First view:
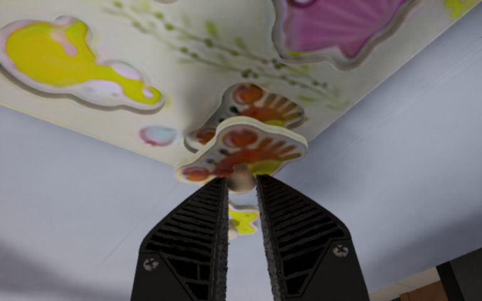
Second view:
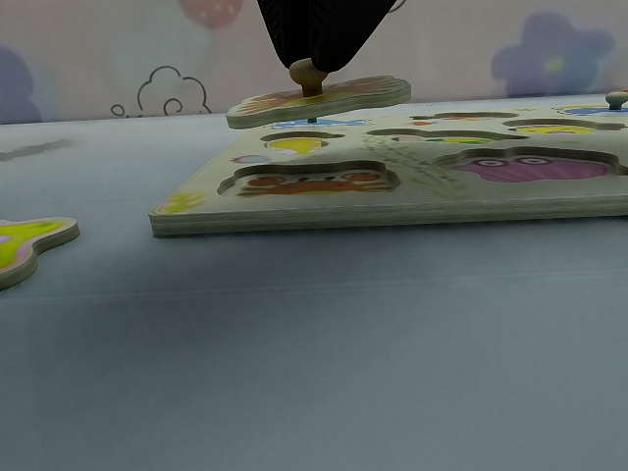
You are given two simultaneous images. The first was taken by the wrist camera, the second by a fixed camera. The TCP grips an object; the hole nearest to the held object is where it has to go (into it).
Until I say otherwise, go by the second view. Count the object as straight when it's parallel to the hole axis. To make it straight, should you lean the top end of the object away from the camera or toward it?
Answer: away
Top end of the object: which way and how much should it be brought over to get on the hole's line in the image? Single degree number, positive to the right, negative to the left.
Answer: 6°
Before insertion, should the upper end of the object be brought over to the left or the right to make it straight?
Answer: right
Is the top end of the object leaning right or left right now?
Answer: Left
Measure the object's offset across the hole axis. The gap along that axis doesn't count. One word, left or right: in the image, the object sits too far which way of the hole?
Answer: right
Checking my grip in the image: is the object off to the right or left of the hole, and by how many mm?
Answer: Right, 4 mm
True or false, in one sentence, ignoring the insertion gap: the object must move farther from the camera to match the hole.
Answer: False, it must not move farther from the camera.
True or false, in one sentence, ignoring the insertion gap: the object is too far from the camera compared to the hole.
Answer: True, it is too far from the camera.
